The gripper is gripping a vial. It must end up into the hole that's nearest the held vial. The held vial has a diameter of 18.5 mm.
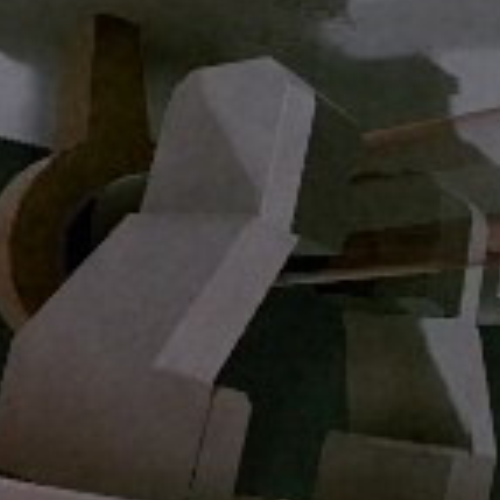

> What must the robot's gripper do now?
Tilt the vial's rear end 23 degrees closer to the camera, pivoting on its leading end. Shift the vial 2.3 mm down in the image. Then slide it straight in.
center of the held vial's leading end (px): (137, 237)
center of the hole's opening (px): (124, 252)
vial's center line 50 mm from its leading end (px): (435, 195)
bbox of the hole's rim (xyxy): [64, 191, 180, 314]
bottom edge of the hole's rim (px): (130, 314)
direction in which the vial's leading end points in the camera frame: [-0.77, 0.17, 0.62]
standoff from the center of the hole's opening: 7.6 mm
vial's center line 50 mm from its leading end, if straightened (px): (313, 215)
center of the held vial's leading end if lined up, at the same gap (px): (141, 251)
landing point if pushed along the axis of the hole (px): (120, 238)
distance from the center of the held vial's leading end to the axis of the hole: 2.3 mm
